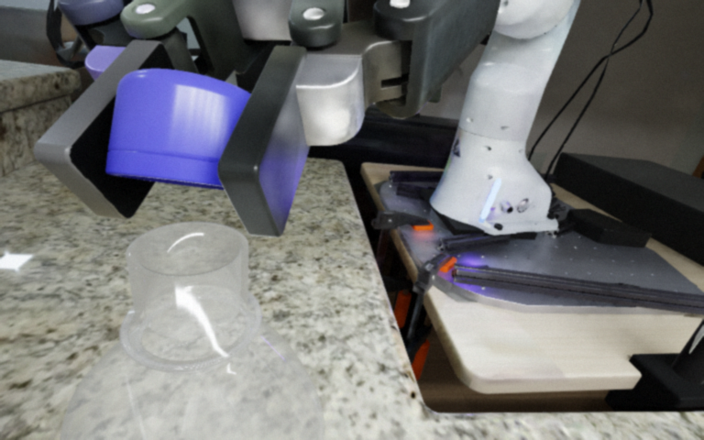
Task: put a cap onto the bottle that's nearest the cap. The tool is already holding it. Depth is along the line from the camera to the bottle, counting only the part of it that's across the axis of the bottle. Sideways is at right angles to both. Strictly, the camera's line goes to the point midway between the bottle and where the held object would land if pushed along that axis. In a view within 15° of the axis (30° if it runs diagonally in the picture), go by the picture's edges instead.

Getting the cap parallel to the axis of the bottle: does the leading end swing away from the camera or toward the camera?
away
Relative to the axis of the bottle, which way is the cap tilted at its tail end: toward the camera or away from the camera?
away
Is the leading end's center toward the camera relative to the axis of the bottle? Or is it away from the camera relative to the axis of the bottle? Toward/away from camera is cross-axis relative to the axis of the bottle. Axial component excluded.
away
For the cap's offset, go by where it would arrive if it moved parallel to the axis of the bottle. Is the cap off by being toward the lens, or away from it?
Away from the lens, 1.6 mm.
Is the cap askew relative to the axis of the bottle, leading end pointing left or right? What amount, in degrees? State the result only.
left, 9 degrees
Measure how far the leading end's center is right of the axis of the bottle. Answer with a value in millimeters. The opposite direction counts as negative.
0.5
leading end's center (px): [189, 184]
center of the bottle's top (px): [190, 246]
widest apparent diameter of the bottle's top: 124 px
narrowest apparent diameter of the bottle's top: 58 px
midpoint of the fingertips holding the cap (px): [161, 200]
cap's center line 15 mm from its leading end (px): [197, 114]
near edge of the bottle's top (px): [192, 279]
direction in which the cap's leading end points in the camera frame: [-0.11, 0.99, 0.01]
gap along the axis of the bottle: 14.5 mm
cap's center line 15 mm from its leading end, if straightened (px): [185, 112]
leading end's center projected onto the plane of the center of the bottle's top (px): [193, 243]
